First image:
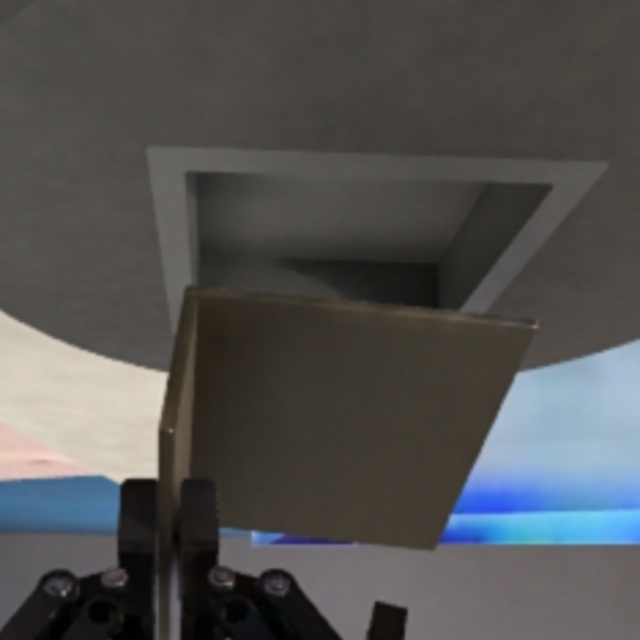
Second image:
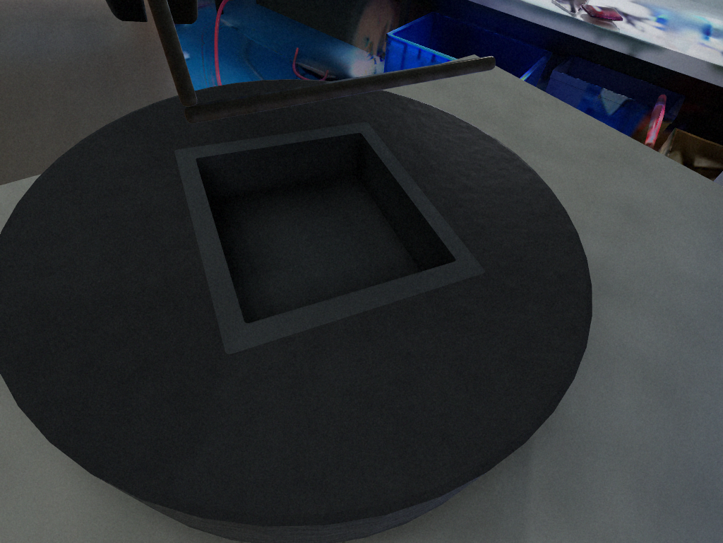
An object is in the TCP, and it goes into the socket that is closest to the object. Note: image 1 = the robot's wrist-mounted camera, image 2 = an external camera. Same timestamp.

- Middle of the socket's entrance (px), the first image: (337, 269)
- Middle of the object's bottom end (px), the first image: (328, 432)
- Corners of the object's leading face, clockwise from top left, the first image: (185, 282), (537, 316), (434, 543), (177, 515)
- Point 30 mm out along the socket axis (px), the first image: (336, 383)
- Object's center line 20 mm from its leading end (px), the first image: (328, 500)
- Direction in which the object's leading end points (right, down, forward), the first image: [0.10, -0.72, 0.69]
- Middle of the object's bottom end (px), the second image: (310, 96)
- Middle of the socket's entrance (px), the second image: (316, 205)
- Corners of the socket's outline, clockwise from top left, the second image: (195, 158), (360, 132), (457, 260), (245, 324)
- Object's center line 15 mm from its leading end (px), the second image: (299, 38)
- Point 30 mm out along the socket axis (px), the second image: (317, 134)
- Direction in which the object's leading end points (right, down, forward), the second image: [0.15, 0.89, 0.44]
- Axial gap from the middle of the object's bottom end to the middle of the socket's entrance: 42.4 mm
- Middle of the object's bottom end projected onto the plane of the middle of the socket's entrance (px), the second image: (310, 205)
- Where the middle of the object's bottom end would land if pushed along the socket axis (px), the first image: (329, 268)

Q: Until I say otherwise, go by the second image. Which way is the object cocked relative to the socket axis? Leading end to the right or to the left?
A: Right

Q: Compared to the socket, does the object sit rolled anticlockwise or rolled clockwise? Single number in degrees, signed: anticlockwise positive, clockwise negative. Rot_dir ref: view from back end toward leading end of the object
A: -1.1

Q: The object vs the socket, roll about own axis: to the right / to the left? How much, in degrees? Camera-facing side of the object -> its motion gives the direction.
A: Left, 1.1°

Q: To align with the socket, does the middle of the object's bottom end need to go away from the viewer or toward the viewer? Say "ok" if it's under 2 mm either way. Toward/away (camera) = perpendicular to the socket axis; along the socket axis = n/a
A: ok

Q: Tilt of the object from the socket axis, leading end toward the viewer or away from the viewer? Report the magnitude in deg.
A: Toward, 25.3°

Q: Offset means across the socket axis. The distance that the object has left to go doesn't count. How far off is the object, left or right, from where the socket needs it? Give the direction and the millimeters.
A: 2.2 mm left

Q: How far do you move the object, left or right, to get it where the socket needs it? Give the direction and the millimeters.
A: 2.2 mm right

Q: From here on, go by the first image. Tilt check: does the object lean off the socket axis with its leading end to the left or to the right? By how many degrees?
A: Left, 0.9°
